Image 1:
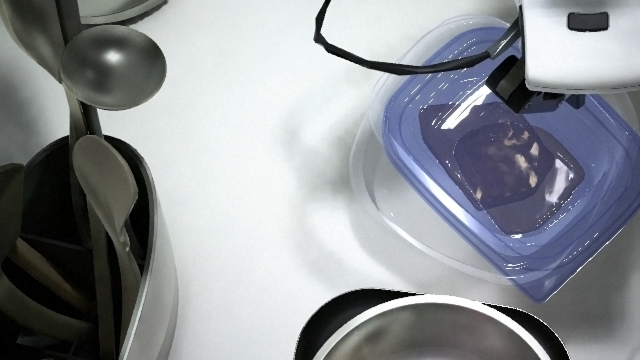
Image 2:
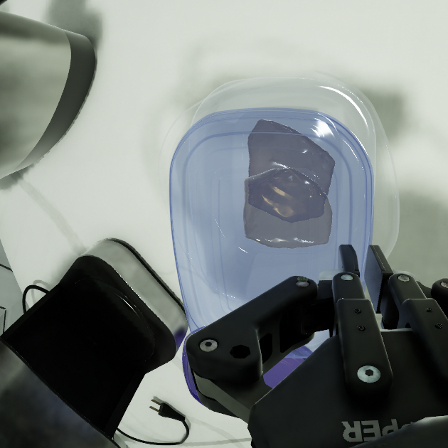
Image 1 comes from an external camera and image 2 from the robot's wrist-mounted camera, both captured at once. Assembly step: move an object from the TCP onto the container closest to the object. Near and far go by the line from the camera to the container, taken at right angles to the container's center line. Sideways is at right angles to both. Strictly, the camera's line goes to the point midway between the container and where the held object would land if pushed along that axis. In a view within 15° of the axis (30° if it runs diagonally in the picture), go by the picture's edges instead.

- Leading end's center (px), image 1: (514, 150)
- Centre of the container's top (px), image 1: (495, 127)
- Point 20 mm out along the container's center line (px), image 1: (495, 115)
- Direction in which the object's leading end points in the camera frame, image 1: [0.15, 0.32, 0.94]
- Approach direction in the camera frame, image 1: [0.08, 0.35, 0.93]
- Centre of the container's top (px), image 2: (278, 206)
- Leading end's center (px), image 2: (264, 252)
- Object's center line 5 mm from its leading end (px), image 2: (263, 255)
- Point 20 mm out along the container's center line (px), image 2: (274, 217)
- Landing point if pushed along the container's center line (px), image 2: (268, 241)
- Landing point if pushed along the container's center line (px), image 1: (514, 159)

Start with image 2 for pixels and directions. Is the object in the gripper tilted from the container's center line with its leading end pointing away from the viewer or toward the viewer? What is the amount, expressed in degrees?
0 degrees

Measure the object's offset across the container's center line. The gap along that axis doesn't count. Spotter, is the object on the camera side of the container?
No

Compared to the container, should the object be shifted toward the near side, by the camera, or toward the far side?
Toward the near side, 24.1 mm.

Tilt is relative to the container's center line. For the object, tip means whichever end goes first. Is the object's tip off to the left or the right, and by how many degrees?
The right, 4°

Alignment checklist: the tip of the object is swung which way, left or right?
right
